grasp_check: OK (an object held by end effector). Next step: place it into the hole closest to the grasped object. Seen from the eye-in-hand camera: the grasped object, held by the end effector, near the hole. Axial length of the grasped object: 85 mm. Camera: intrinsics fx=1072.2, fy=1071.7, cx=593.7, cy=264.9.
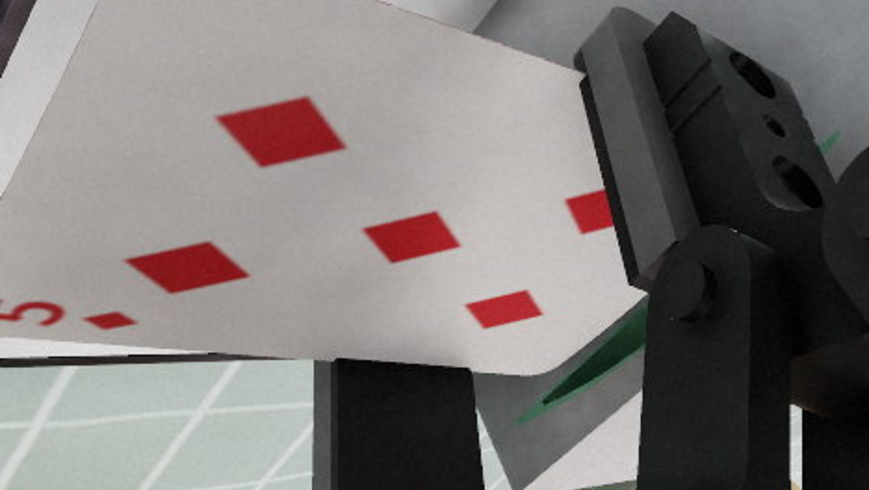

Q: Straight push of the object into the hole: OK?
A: Not yet. Tilt the object's back end 5° down in the image and 4° toward the camera, pivoting on its leading end. Move the object 4.4 mm down in the image. Then push it straight in.
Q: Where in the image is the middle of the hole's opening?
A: [666, 307]
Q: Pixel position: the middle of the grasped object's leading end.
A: [657, 276]
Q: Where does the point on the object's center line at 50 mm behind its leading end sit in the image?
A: [357, 221]
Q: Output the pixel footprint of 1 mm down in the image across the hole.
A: 6.9
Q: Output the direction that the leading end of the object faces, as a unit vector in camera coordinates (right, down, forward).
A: [0.71, 0.13, 0.69]
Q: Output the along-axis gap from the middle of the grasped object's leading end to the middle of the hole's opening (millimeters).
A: 1.4 mm
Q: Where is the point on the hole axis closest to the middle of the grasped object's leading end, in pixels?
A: [659, 307]
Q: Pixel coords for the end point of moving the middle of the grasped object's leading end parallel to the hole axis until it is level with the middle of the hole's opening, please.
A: [664, 277]
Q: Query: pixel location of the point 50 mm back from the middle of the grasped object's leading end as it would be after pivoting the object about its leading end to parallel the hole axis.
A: [370, 261]
